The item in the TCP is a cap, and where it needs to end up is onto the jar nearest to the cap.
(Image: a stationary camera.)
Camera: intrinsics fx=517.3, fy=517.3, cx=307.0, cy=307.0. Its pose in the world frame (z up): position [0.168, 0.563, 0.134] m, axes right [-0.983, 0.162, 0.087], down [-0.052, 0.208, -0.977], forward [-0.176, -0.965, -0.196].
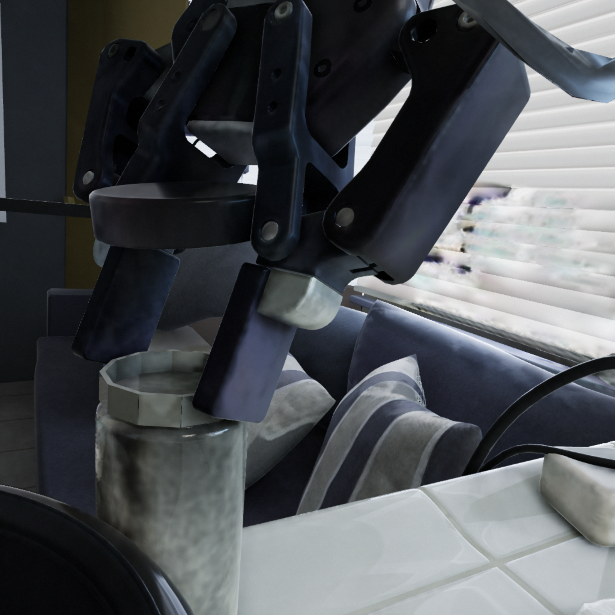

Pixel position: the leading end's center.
(185, 231)

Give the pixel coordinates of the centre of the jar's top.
(176, 370)

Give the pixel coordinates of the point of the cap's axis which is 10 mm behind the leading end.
(182, 193)

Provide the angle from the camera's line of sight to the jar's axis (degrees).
71

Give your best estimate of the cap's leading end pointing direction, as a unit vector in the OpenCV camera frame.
[0.00, 0.95, 0.32]

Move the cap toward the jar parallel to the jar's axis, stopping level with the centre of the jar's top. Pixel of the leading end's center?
(180, 366)

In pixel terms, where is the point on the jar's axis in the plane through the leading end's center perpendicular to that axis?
(181, 232)

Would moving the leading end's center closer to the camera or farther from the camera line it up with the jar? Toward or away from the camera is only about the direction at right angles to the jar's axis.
Closer

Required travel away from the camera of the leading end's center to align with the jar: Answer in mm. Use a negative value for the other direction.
-3.1

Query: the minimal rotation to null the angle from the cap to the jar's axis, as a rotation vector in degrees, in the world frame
[6, -6, 0]

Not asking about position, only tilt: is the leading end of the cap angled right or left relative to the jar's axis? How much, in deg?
6° right

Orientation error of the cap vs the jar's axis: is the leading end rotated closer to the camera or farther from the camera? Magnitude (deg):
6° farther

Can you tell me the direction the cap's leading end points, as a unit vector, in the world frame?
[-0.10, -0.11, -0.99]

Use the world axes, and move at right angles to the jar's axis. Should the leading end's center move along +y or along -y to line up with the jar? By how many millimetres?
3.2 mm +y
